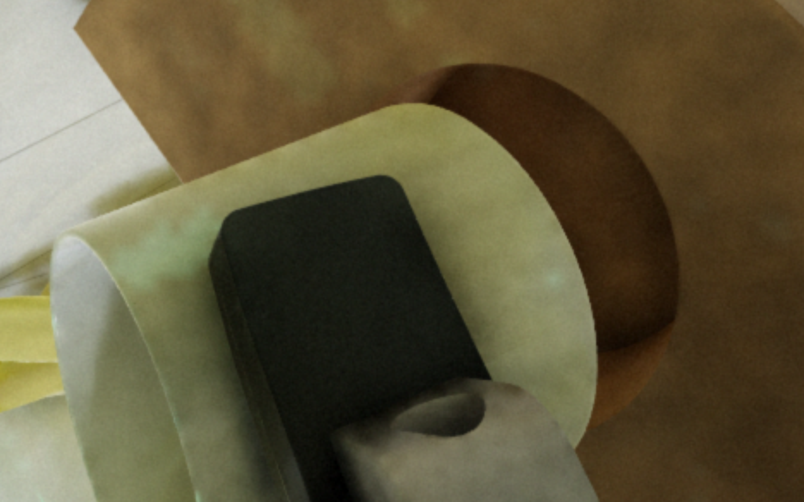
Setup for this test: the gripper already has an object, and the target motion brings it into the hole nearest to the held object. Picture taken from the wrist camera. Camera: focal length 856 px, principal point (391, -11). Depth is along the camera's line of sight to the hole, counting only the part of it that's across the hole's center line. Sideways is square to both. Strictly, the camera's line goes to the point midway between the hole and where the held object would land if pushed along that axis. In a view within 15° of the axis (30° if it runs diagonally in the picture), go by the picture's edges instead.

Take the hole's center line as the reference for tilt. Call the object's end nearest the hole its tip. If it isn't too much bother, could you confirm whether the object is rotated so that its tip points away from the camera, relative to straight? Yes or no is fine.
No
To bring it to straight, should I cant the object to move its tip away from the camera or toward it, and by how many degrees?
Tip away from the camera, 19°
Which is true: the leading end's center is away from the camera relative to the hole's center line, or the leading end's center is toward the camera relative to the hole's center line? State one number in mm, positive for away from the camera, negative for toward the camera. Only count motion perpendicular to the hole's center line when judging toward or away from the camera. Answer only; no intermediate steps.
-1
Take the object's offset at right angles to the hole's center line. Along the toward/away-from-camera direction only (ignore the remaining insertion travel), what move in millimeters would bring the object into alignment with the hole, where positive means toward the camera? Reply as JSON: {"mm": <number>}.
{"mm": -1}
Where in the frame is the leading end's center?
(450, 282)
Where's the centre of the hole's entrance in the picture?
(477, 255)
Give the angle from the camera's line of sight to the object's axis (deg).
57°
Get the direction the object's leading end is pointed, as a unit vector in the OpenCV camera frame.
[0.79, -0.19, 0.58]
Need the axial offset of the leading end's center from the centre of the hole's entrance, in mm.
11 mm
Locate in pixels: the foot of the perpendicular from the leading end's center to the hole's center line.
(444, 281)
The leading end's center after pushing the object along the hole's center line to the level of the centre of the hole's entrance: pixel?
(482, 255)
